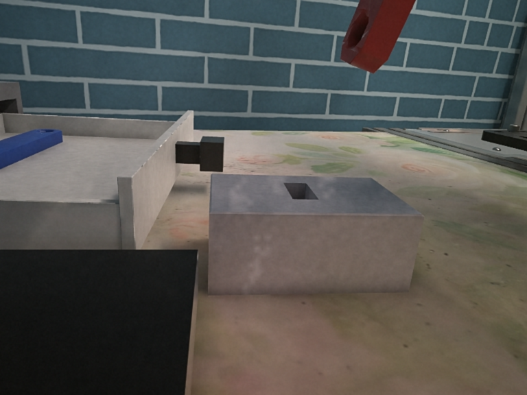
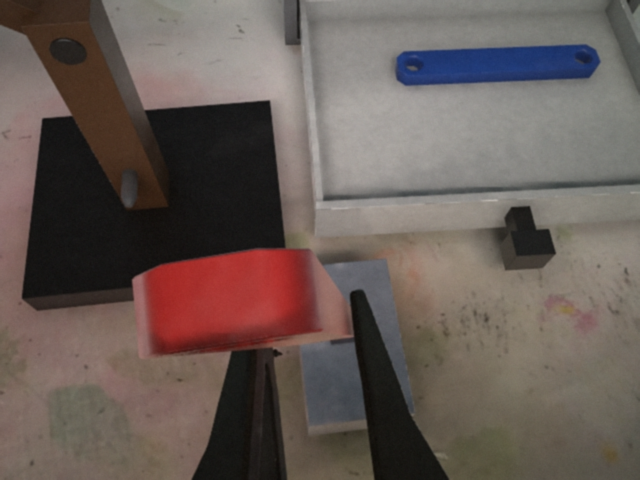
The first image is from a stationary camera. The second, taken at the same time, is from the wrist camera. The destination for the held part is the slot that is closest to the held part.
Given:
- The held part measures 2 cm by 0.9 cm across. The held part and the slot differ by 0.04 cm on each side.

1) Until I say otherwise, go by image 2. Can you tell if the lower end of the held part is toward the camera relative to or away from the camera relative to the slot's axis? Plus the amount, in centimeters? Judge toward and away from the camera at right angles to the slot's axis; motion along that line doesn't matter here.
Toward, 1.52 cm
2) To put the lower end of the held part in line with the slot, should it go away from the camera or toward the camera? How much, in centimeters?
Away, 1.52 cm
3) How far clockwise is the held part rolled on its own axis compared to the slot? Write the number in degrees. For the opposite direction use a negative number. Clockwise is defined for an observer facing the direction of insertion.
-1
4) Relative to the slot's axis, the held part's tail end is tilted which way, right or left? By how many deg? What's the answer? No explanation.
Left, 3°
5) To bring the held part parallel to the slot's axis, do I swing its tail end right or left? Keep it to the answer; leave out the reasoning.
Right
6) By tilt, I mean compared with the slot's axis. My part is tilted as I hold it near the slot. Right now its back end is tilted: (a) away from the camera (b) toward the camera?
b
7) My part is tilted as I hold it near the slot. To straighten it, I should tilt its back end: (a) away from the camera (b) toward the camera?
a
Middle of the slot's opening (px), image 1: (300, 190)
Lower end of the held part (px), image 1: (356, 66)
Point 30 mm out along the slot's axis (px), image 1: (307, 112)
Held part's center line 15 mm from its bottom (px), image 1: (377, 18)
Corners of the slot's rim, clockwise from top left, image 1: (283, 182), (306, 183), (319, 199), (292, 199)
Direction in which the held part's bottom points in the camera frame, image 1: [-0.34, 0.85, 0.41]
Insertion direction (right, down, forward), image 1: [-0.06, 0.95, 0.32]
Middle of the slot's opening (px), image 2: (351, 331)
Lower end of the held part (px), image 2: (329, 328)
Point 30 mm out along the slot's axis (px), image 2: (357, 310)
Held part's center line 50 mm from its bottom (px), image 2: (316, 325)
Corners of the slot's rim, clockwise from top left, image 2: (327, 323), (372, 319), (376, 339), (330, 344)
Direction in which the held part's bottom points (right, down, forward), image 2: [0.09, 0.17, 0.98]
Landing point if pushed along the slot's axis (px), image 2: (325, 359)
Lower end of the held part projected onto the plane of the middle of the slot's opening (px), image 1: (338, 202)
